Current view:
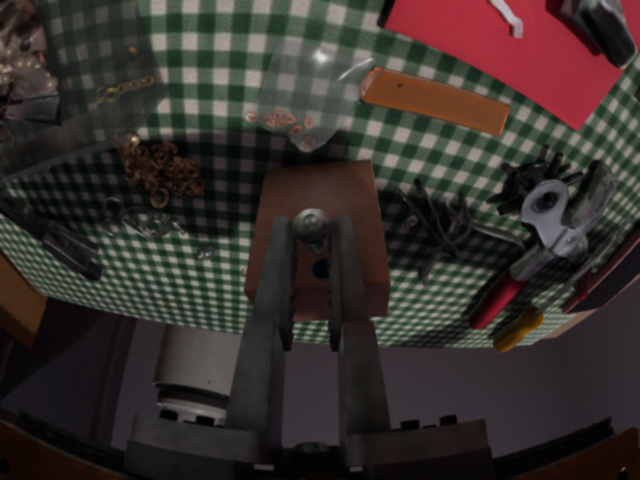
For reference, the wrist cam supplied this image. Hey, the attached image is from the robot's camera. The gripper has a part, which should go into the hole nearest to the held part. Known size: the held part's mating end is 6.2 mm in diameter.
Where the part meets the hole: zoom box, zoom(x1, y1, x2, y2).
zoom(280, 200, 390, 310)
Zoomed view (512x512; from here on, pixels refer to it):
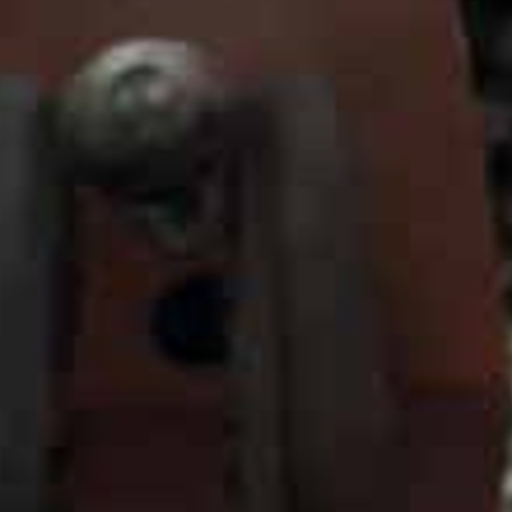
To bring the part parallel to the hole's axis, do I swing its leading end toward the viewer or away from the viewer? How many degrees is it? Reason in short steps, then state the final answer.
Leading end at [174, 211]
10 mm back along its center line: [154, 139]
If it were straight, that would be at [154, 121]
The difference has a component of 16.7 px toward the viewer
At about 11.09 px/mm, that's 16.7 / 11.09 = 1.5 mm
Its rear end leans asin(1.5 / 10) = 9° that way, so its leading end points away from the viewer
=> Toward, 9°
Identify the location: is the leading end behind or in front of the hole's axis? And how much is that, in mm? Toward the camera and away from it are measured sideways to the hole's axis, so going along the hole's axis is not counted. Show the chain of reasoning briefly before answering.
Leading end at [174, 211], hole at [202, 320]
Gap along the axis ≈ 14.8 mm
Pushed straight in, it lands at [199, 322]
Its miss has a component of 0.8 px toward the viewer
Scale that way ≈ 10.24 px/mm
Offset = 0.8 / 10.24 = 0.1 mm
=> In front, 0.1 mm
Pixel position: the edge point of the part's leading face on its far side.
[166, 175]
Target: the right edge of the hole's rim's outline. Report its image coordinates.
[251, 309]
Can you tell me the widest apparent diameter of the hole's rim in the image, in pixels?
100 px
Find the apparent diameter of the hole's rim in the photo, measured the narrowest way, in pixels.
81 px
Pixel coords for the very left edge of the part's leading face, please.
[133, 220]
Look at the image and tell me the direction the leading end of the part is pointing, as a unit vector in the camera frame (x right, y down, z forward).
[0.13, 0.49, 0.86]
